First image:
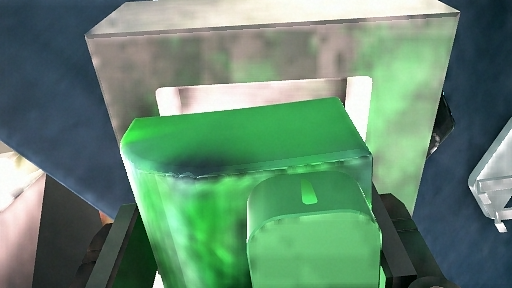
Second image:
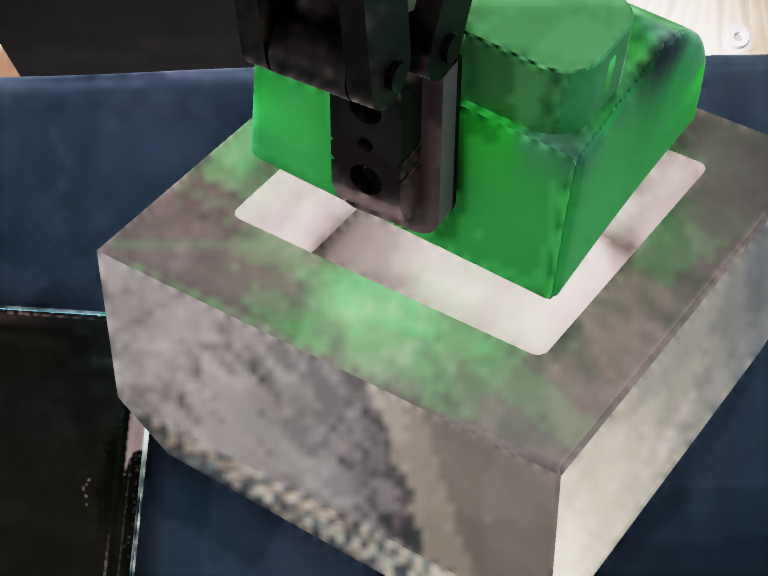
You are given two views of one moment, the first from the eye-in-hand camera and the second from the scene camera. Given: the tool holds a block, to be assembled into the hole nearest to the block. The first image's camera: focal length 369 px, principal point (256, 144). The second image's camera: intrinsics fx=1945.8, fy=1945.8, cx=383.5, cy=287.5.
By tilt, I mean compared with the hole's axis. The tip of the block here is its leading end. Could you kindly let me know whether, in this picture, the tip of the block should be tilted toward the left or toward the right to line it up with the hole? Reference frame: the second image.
The tip should be tilted toward the right.
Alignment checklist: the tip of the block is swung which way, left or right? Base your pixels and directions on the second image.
left
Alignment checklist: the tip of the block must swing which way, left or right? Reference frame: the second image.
right
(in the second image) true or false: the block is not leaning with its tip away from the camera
false
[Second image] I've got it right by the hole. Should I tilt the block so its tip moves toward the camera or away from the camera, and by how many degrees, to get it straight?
Tip toward the camera, 4°
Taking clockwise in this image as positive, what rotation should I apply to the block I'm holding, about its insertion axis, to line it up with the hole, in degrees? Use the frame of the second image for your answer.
+3°
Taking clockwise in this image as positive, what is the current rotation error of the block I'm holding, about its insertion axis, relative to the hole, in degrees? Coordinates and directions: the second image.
-3°
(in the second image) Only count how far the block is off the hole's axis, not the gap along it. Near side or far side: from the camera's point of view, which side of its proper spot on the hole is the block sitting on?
Far side
